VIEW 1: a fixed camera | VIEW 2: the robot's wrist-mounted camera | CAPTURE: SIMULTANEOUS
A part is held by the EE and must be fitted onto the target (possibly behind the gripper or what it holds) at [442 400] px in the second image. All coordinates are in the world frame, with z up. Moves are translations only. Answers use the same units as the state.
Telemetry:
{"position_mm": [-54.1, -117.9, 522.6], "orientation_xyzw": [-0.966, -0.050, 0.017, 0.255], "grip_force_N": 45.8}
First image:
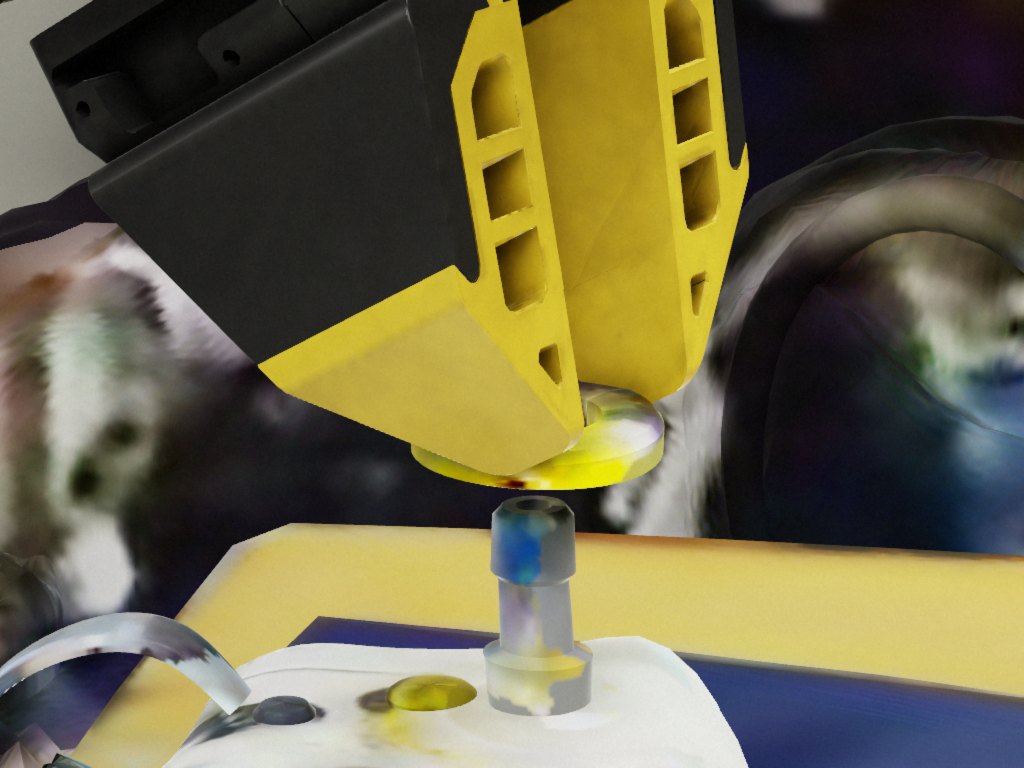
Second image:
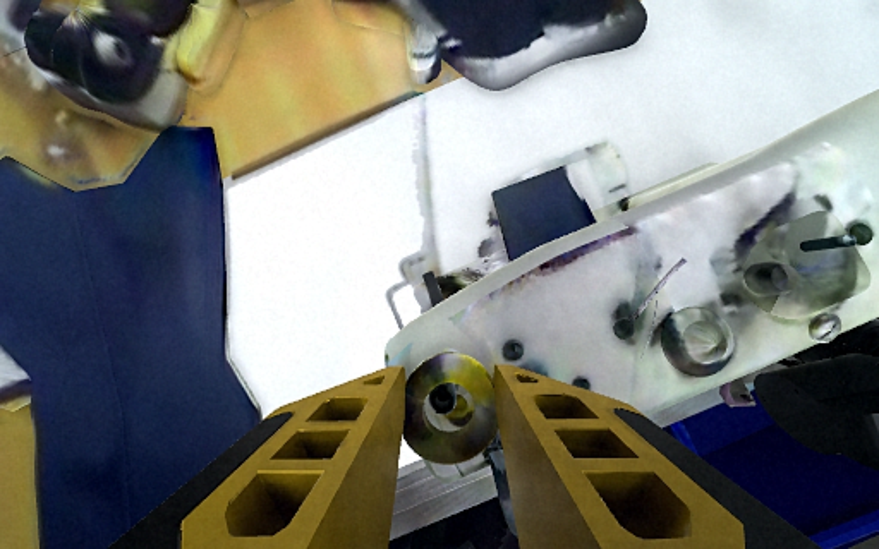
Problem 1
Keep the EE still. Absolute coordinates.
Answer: [-54.1, -117.9, 522.6]
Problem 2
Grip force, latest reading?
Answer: 45.8 N
